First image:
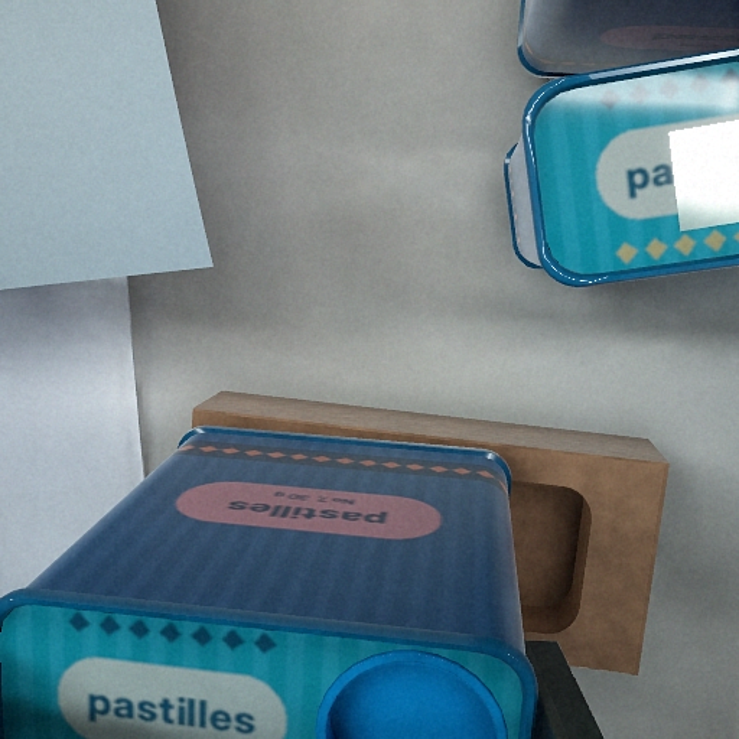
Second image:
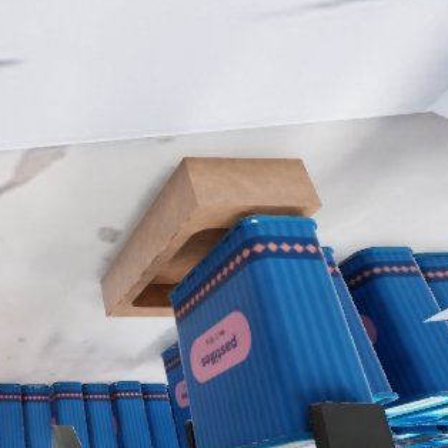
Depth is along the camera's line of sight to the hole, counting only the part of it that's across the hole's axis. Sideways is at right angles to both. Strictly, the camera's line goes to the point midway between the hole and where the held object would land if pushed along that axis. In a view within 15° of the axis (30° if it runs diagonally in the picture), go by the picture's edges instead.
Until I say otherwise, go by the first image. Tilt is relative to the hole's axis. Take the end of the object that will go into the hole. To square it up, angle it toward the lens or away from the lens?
Away from the lens

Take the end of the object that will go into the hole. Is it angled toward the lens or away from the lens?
Toward the lens

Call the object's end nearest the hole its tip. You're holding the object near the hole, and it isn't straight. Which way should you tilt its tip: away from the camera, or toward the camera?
away

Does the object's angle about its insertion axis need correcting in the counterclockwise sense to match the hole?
No.

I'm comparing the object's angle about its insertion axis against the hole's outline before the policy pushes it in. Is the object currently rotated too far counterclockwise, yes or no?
Yes.

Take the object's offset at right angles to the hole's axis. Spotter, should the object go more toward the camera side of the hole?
No

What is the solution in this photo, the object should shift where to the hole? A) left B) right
B
